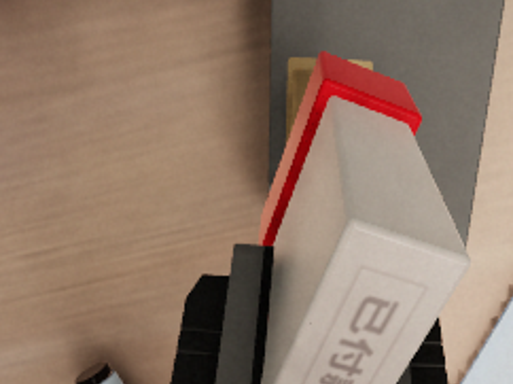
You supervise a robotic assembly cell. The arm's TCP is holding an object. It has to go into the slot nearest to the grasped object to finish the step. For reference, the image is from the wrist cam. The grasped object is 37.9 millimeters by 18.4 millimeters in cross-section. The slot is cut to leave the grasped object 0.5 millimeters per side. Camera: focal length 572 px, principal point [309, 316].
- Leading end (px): [328, 154]
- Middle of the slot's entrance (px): [326, 147]
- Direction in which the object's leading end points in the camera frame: [-0.01, -0.60, 0.80]

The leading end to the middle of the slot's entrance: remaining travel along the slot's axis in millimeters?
Hard to tell from nearly end-on: probably 27 to 44 mm. A look from the side would help.
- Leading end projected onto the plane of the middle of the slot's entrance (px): [318, 137]

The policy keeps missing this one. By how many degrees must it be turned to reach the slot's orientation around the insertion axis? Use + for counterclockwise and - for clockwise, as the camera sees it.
17°

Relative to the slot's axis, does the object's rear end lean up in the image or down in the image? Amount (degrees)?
Down, 14°

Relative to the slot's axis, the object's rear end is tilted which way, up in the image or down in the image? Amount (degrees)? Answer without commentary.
Down, 14°

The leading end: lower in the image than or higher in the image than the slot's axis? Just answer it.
Higher

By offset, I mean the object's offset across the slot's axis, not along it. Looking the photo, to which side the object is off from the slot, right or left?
Left

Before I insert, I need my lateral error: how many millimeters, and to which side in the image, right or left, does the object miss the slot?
2 mm, left

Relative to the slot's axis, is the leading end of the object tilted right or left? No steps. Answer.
Right

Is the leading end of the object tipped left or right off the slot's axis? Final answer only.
Right
